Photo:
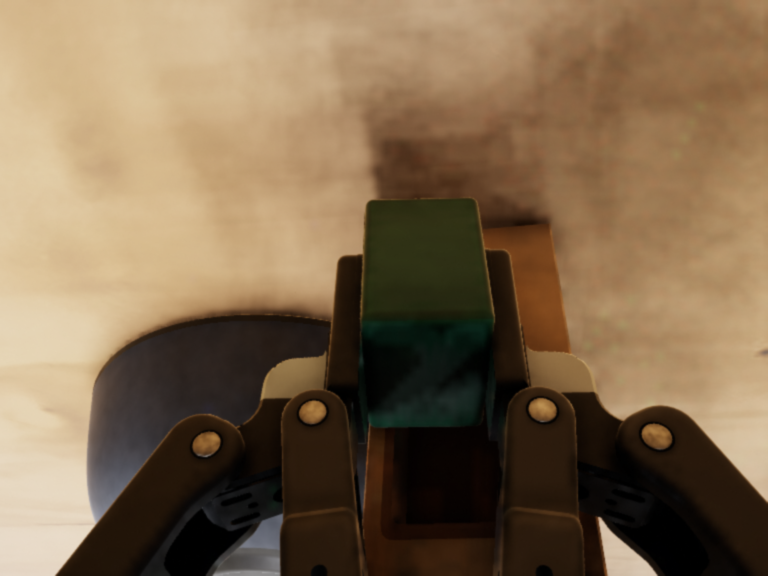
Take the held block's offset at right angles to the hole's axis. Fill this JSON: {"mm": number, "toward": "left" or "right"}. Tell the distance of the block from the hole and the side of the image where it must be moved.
{"mm": 3.3, "toward": "right"}

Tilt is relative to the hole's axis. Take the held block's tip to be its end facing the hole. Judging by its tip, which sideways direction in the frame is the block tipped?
Left

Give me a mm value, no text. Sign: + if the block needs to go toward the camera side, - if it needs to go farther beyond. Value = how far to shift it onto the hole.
18.6

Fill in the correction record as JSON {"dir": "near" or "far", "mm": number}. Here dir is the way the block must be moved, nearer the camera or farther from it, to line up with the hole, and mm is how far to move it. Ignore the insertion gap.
{"dir": "near", "mm": 18.6}

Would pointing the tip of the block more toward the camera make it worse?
Yes

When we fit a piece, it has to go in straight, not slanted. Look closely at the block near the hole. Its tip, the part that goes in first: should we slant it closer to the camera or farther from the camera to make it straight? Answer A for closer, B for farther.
B

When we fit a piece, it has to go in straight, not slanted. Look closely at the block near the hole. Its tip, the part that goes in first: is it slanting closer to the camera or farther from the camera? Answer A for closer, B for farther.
A

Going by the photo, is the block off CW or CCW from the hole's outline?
It's off 3° CCW.

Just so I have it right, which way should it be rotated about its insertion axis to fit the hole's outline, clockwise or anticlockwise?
Clockwise
